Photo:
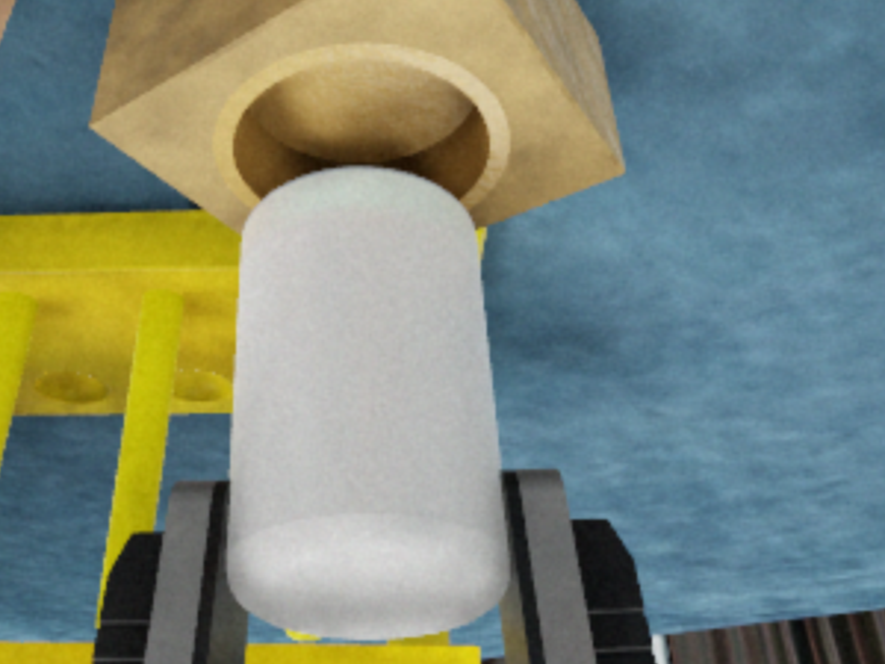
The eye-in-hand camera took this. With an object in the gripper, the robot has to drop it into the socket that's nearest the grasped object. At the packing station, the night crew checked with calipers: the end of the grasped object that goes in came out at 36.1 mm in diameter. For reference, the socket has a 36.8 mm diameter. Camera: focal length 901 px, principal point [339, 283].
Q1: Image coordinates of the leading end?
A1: [358, 246]

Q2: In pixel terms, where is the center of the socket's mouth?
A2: [361, 155]

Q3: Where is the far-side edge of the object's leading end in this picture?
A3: [359, 313]

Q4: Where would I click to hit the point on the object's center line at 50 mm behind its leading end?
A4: [361, 567]

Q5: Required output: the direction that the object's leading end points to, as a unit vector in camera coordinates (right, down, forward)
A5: [0.01, -0.80, 0.60]

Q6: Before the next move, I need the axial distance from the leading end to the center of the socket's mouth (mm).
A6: 5.5 mm

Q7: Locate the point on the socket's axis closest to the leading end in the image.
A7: [361, 185]

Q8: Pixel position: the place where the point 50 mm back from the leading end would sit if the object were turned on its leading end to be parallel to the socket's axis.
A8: [359, 576]

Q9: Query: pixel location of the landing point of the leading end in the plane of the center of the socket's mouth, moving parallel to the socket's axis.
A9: [358, 218]

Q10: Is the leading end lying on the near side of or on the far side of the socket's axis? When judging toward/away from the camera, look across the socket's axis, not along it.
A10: far side

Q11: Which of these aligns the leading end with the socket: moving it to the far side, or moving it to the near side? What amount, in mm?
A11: near side, 15.0 mm

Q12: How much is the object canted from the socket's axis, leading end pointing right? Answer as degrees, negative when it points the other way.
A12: 0

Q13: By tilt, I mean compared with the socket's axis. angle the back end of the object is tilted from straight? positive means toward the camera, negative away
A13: +4°

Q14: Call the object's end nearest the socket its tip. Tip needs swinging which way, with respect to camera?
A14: Toward the camera.
